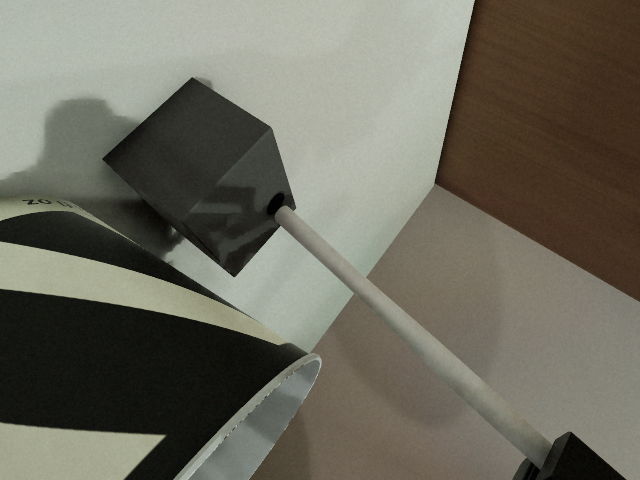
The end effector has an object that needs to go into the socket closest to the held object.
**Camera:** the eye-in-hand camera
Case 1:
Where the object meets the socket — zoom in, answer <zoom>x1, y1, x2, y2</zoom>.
<zoom>240, 170, 340, 270</zoom>
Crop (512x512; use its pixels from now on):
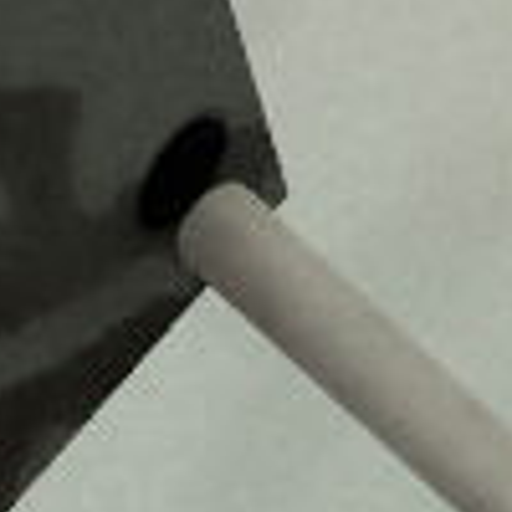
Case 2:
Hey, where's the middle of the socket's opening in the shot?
[181, 174]
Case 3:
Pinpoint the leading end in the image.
[213, 223]
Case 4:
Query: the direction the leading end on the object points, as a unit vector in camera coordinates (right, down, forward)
[-0.67, -0.61, 0.42]
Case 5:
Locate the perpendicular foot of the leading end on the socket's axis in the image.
[228, 207]
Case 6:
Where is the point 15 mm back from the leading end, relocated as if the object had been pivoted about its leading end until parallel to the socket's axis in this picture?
[360, 328]
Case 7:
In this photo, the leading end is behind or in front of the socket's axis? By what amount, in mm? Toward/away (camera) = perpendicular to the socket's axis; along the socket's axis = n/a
in front, 0.6 mm
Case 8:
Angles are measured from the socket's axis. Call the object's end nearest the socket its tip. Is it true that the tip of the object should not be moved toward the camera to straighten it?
No
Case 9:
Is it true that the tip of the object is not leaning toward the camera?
Yes
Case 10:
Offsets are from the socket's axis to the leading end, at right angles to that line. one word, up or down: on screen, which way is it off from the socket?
down
